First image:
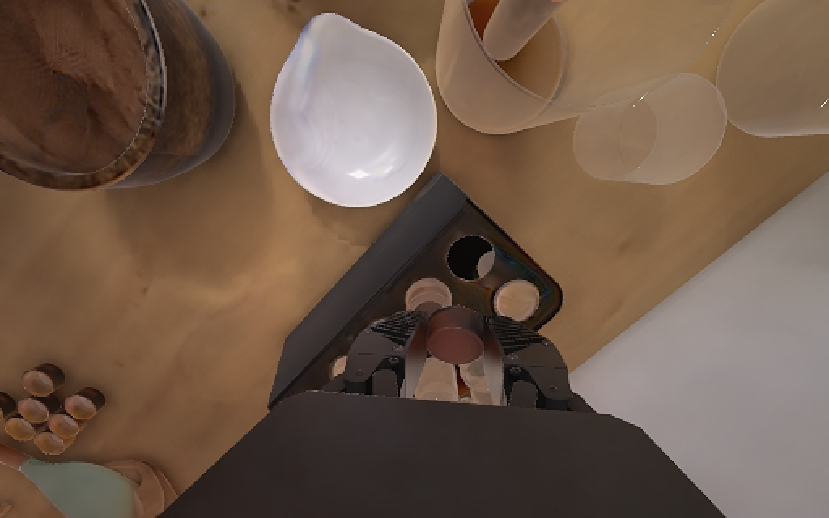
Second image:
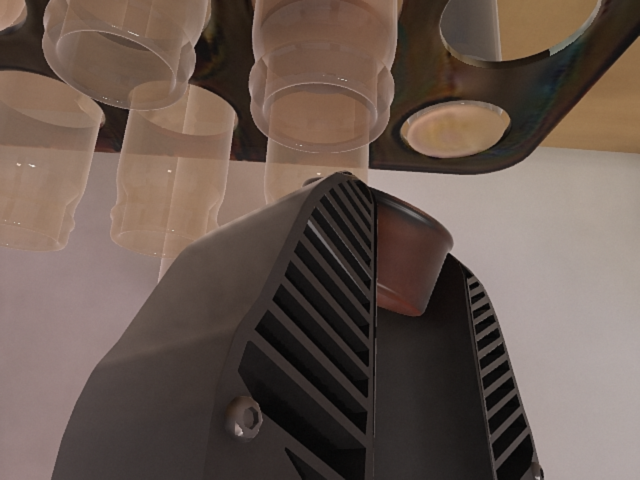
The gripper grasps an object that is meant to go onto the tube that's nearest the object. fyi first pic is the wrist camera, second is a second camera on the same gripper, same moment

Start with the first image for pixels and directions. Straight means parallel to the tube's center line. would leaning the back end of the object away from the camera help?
no
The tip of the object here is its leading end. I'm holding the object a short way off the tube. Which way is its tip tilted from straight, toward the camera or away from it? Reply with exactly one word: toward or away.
toward
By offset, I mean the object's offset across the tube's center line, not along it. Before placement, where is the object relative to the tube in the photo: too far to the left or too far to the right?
It's too far to the right.
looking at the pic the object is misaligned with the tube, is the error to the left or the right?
to the right
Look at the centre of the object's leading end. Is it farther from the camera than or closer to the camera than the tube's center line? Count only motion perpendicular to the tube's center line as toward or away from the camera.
closer
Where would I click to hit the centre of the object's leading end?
(456, 325)
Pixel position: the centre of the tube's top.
(429, 318)
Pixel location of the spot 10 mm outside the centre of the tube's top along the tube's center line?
(430, 326)
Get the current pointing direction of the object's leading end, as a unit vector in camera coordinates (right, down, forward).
[0.14, -0.60, 0.79]
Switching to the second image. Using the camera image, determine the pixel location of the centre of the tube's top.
(319, 121)
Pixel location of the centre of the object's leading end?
(376, 215)
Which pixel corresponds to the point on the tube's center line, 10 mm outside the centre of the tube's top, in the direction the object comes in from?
(316, 169)
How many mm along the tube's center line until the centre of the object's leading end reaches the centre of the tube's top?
15 mm
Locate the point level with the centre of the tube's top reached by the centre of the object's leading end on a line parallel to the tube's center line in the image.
(377, 145)
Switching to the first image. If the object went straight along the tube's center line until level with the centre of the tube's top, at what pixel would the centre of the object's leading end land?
(453, 313)
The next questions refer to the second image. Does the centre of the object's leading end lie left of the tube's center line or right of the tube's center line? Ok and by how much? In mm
11 mm right
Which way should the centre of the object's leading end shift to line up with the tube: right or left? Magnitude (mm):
11 mm left
